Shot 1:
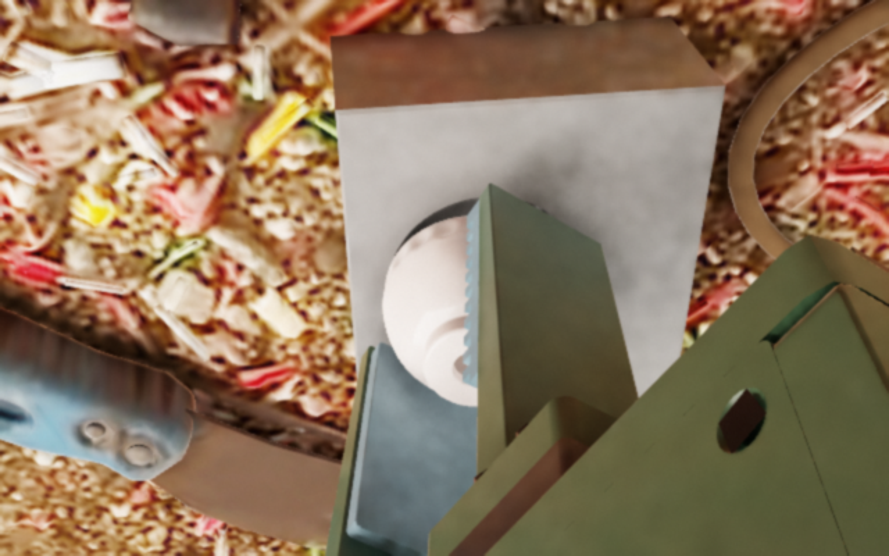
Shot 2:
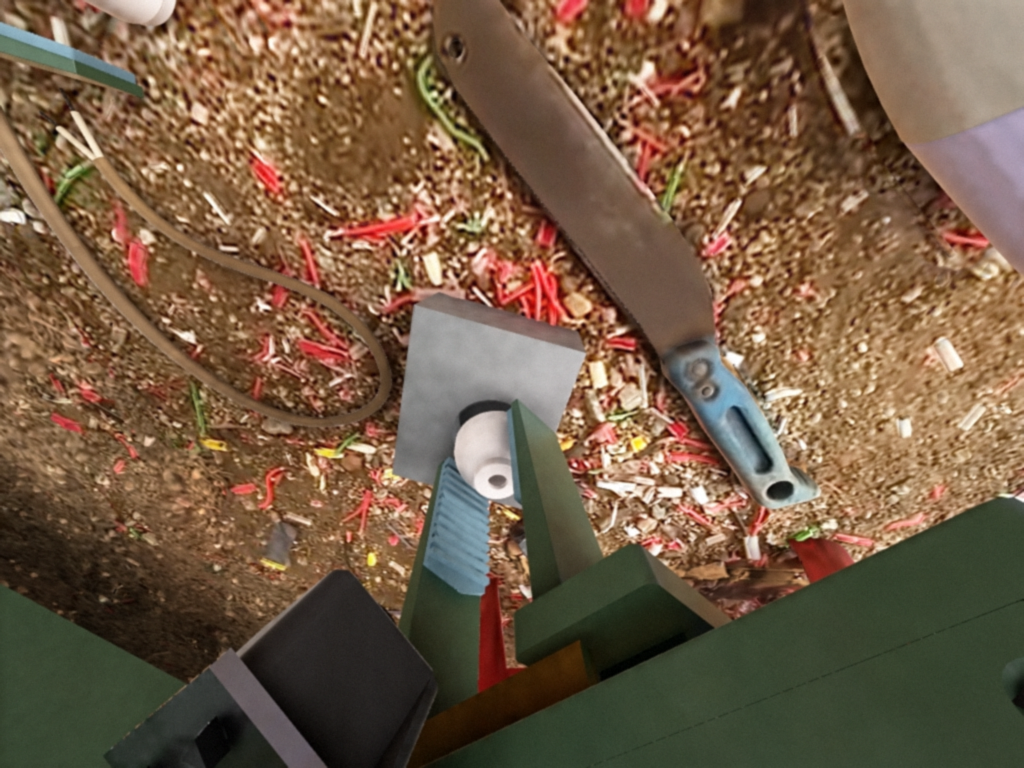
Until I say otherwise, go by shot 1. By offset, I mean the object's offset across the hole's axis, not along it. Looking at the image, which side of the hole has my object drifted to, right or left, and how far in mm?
Left, 2.1 mm

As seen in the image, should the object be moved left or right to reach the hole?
Right

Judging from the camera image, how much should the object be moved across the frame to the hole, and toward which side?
2.1 mm toward the right

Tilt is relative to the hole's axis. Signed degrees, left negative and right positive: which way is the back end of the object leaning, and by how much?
-9°

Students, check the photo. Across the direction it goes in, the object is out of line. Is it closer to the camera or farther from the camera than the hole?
Closer

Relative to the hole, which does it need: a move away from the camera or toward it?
away

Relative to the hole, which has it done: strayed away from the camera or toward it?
toward

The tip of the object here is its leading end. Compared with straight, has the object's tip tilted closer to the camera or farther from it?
Farther from the camera.
